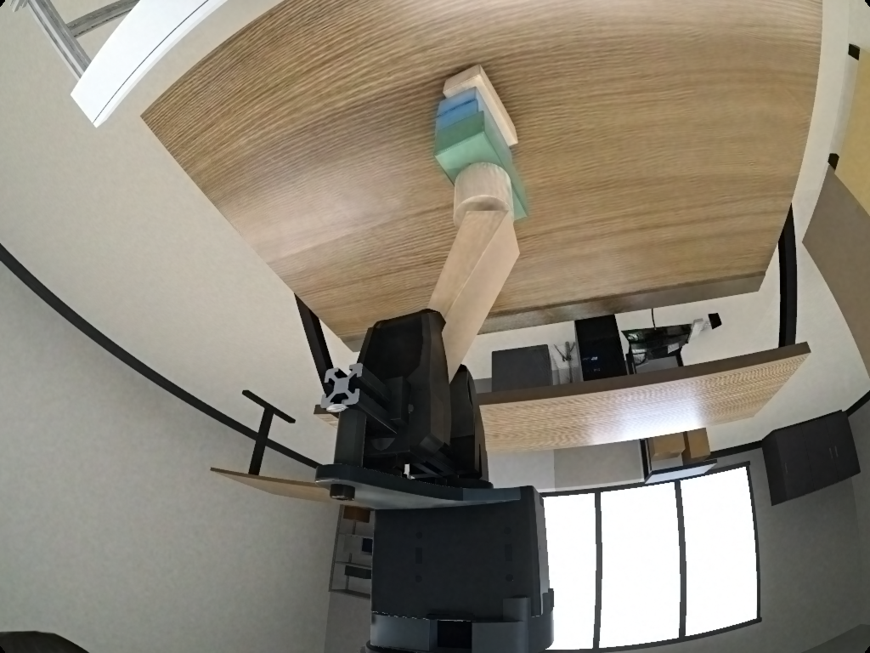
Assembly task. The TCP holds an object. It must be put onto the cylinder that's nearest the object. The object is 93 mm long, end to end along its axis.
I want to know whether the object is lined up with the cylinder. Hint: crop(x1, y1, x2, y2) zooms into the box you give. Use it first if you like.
crop(390, 170, 630, 410)
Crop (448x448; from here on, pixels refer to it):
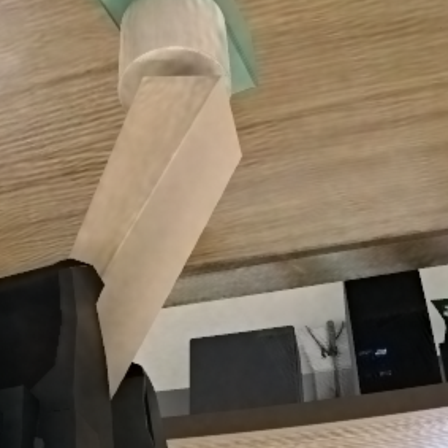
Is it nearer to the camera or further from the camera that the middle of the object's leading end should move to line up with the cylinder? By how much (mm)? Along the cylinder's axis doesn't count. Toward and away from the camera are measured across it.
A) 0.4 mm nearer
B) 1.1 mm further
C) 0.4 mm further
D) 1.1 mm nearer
D
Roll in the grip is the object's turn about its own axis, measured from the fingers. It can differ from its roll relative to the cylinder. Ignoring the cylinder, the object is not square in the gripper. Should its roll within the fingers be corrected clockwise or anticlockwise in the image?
Anticlockwise
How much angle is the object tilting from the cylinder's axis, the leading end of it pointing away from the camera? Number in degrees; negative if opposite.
-5
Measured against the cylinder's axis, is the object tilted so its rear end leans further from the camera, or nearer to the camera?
further
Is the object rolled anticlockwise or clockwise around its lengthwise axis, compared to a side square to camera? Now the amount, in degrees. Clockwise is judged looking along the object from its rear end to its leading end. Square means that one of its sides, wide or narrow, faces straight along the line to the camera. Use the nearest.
anticlockwise, 29 degrees
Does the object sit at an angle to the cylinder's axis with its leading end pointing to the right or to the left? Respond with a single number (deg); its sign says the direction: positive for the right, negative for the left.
20
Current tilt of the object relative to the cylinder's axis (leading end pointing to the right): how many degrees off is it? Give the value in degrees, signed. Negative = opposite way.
20
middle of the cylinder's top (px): [174, 93]
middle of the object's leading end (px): [198, 114]
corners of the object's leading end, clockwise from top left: [150, 71], [223, 74], [243, 155], [177, 149]
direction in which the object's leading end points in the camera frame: [0.40, -0.82, 0.41]
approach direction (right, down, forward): [0.08, -0.82, 0.56]
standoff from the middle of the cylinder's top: 7.3 mm
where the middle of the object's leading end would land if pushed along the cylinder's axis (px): [197, 96]
